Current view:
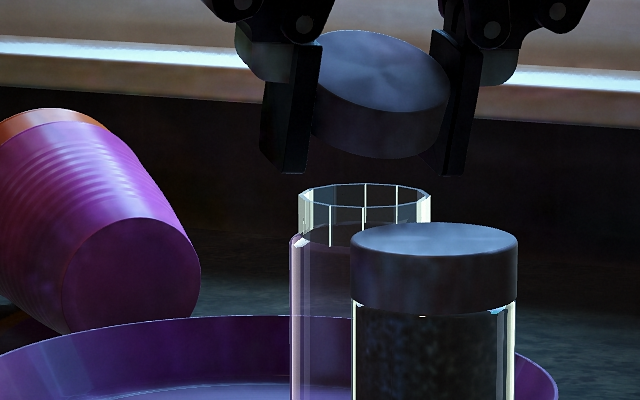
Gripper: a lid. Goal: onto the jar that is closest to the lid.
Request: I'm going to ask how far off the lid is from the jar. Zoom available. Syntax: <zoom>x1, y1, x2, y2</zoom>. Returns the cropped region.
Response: <zoom>270, 20, 500, 250</zoom>
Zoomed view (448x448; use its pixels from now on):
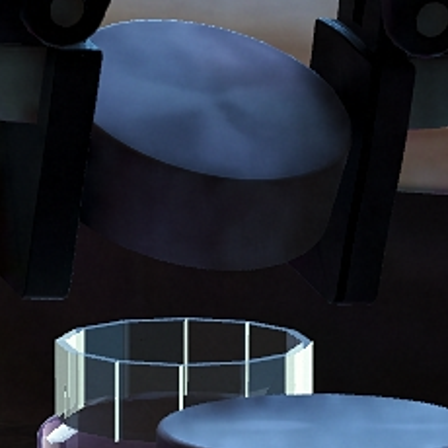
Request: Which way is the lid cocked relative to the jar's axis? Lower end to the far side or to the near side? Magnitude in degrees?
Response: 23° to the far side
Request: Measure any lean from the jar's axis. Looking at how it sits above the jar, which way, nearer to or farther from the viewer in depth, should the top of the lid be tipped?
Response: Away from the viewer
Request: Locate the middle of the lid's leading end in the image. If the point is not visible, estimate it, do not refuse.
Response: x=183, y=185
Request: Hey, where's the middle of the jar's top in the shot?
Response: x=184, y=341
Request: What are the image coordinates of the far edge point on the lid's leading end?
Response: x=197, y=111
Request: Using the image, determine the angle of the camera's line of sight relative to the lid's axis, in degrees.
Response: 59
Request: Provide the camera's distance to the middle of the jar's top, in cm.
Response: 65.4 cm
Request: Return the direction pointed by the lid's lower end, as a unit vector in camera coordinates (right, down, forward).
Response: [-0.21, 0.81, 0.55]
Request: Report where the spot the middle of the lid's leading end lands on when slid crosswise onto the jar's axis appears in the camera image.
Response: x=184, y=185
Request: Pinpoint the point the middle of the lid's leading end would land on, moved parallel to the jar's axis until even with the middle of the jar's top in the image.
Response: x=183, y=341
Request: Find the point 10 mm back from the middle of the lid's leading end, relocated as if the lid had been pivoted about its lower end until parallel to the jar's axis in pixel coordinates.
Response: x=183, y=116
